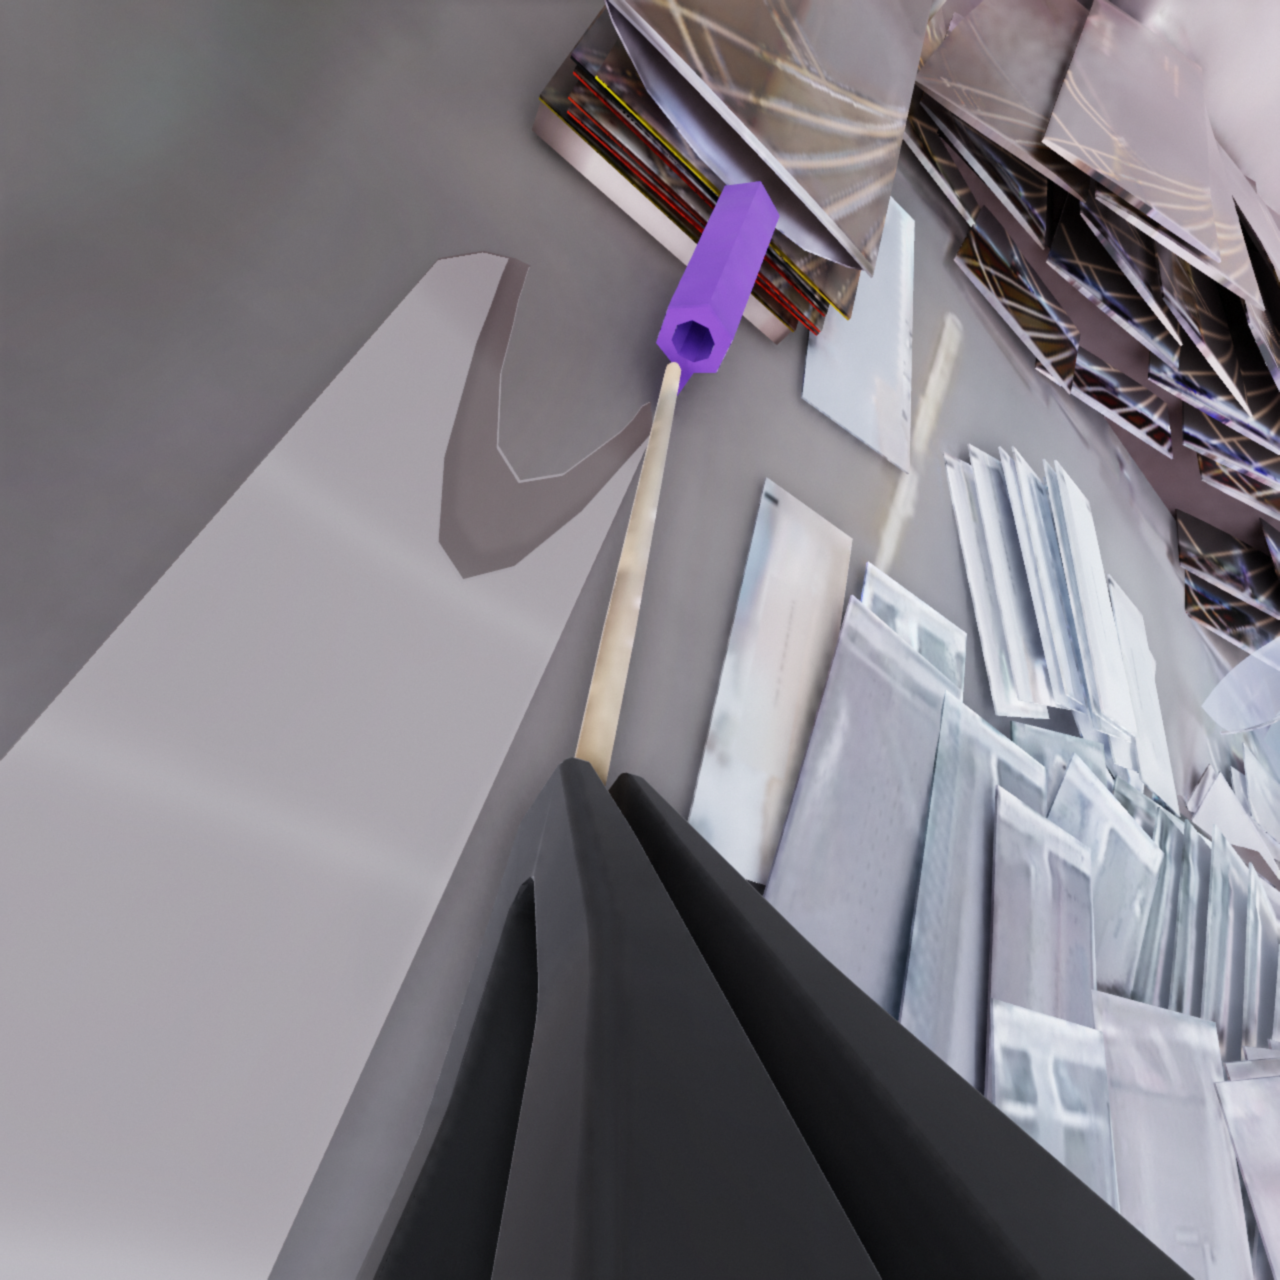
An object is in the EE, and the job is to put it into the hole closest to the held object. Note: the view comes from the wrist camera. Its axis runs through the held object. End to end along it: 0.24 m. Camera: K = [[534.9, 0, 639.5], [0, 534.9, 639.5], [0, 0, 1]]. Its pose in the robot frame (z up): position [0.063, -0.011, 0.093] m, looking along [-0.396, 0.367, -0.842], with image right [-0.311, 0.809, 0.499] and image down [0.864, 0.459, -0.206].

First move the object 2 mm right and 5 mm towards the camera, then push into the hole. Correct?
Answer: No. Tilt the object's back end 8 degrees left and 2 degrees away from the camera, pivoting on its leading end. Then make that move, and guide it straight in.
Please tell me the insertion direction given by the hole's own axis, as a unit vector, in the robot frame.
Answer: [-1.00, 0.00, 0.00]
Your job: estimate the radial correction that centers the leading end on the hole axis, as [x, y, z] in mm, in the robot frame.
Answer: [0.0, 0.2, 5.0]
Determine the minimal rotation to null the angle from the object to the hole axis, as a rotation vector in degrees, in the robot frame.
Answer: [0, 4, -7]
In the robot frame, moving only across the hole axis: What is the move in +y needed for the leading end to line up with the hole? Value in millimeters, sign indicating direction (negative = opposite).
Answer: 0
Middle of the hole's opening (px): [692, 342]
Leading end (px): [674, 366]
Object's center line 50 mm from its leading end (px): [630, 574]
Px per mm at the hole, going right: 5.1
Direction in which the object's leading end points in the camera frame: [0.17, -0.90, 0.41]
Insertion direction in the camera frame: [0.31, -0.86, 0.40]
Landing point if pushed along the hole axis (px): [677, 357]
